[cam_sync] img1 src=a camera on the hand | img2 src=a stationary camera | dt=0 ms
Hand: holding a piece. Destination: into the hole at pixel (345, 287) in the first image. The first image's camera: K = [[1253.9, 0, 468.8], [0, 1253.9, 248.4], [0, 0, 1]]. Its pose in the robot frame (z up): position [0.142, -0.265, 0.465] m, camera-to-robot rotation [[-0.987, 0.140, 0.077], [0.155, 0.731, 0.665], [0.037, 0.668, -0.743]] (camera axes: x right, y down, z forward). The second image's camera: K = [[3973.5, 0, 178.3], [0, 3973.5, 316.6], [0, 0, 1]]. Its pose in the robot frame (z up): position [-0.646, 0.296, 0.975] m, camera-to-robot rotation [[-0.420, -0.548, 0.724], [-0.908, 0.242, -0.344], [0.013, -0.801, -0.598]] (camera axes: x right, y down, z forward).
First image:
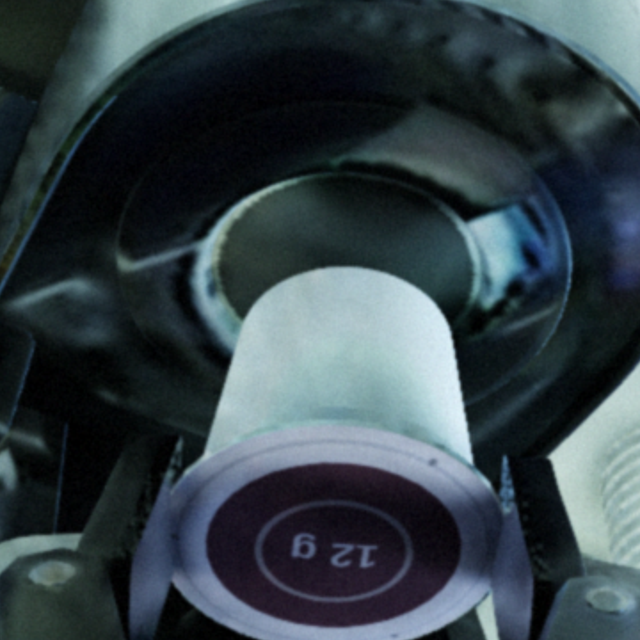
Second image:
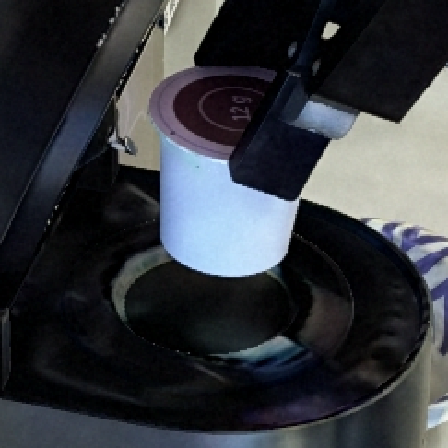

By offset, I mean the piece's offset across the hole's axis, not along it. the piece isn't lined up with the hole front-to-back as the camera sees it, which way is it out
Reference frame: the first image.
forward, toward the camera
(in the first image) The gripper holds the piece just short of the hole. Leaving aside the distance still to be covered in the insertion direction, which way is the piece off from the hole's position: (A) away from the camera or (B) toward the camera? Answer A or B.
B
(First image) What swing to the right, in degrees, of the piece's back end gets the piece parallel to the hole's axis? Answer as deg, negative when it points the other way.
0
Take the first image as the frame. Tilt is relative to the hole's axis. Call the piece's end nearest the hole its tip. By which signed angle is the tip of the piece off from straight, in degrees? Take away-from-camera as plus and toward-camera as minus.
+4°
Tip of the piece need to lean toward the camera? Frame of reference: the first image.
Yes
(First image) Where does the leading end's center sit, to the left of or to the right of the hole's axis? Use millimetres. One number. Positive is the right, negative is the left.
0.7
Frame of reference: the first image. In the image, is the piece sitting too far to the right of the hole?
Yes
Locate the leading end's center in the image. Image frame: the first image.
[346, 346]
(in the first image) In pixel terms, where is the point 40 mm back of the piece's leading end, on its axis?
[336, 527]
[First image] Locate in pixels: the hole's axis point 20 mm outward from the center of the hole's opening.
[341, 366]
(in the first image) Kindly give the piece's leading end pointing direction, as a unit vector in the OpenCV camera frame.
[-0.04, -0.61, 0.79]
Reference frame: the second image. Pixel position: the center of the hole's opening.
[207, 295]
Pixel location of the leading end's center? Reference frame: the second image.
[224, 241]
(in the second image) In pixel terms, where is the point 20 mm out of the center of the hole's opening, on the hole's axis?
[208, 239]
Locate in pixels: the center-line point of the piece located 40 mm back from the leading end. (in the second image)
[237, 123]
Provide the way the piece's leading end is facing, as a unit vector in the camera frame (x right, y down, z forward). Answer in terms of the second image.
[-0.09, 0.81, 0.58]
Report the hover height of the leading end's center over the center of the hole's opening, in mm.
19.4 mm
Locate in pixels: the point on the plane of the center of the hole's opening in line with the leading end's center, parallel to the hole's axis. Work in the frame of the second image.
[222, 295]
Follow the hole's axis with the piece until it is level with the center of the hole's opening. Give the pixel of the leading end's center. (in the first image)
[350, 270]
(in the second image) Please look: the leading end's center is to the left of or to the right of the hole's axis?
Right
